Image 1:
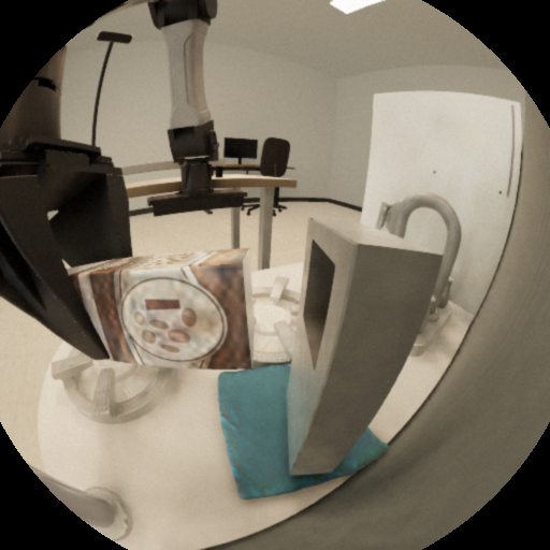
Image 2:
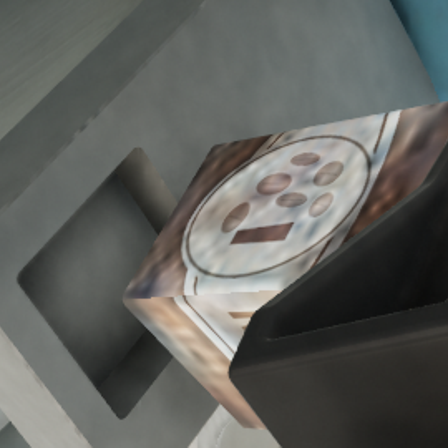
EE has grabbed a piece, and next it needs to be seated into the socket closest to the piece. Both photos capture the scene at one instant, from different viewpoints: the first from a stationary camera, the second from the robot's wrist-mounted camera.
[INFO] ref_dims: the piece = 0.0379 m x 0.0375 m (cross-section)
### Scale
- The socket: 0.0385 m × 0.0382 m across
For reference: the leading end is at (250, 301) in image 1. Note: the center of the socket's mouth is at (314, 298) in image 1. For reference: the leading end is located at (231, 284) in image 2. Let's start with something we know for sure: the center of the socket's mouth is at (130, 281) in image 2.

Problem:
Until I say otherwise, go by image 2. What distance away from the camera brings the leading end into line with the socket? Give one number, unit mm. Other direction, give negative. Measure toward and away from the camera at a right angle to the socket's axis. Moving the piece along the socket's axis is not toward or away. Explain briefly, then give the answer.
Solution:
Image 2: leading end at (231, 284), socket at (130, 281)
Image 1: leading end at (250, 301), socket at (314, 298)
Let g be the gap along the axis, d the offset away from image 2's camera, and s the offset downward in image 2
s ≈ -1.4 mm
In image 2 it looks 18.7 mm out along the axis: 0.62 g + 0.78 d = 18.7
In image 1 it looks 24.5 mm out along the axis: 0.98 g + 0.2 d + 0.05 s = 24.5
Solving: g = 24.1 mm, d = 4.8 mm
So: -4.8
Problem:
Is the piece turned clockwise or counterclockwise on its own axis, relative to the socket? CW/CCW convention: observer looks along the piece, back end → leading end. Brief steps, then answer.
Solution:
Across its leading end, its midline runs from (185, 368) to (273, 208)
Matched to the socket, that would run from (178, 360) to (279, 215)
So it's rolled about 7° counterclockwise
So: Counterclockwise
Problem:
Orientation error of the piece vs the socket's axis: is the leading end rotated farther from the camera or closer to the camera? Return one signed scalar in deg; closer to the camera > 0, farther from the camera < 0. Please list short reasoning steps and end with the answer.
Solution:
If it were straight, the piece would be seen about 43° from end-on
It's seen about 44° from end-on
Its back end leans 44 - 43 = 1° farther from the camera, so its leading end points closer to the camera
So: 1
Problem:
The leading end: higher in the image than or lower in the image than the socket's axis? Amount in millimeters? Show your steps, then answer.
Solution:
Leading end at (231, 284), socket at (130, 281)
Gap along the axis ≈ 24.2 mm
Pushed straight in, it lands at (148, 275)
Its miss has a component of 7.1 px up in the image
Scale that way ≈ 5.14 px/mm
Offset = 7.1 / 5.14 = 1.4 mm
So: 1.4 mm higher
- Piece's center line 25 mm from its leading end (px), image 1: (188, 303)
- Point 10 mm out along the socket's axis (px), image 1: (287, 297)
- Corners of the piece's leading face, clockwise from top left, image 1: (249, 247), (254, 323), (252, 370), (242, 262)
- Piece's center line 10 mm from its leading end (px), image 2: (270, 281)
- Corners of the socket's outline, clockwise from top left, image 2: (138, 143), (230, 283), (121, 423), (13, 278)
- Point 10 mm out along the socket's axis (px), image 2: (162, 284)
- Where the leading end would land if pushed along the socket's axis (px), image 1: (312, 304)
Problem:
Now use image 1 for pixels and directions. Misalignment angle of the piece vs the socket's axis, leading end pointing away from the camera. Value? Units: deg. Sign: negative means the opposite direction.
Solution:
2
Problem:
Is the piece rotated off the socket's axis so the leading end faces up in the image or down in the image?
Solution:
Up
